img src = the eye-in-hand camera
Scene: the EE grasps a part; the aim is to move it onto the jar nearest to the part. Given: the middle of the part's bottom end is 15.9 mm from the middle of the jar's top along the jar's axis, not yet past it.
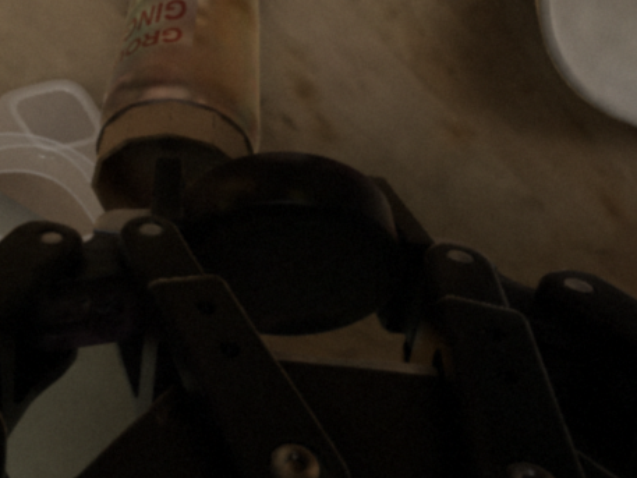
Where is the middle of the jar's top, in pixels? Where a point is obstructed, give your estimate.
(170, 190)

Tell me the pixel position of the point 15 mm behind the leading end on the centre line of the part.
(284, 280)

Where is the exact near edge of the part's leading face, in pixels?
(290, 149)

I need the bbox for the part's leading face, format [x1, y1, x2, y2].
[176, 150, 391, 283]

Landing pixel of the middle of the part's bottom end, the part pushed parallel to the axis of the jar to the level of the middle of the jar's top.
(277, 172)

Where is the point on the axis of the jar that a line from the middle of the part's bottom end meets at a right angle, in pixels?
(165, 239)

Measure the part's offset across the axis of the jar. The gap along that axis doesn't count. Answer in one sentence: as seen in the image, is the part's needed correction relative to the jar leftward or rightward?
Its needed correction is leftward.

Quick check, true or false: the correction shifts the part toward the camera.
False

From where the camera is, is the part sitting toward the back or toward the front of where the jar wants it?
front
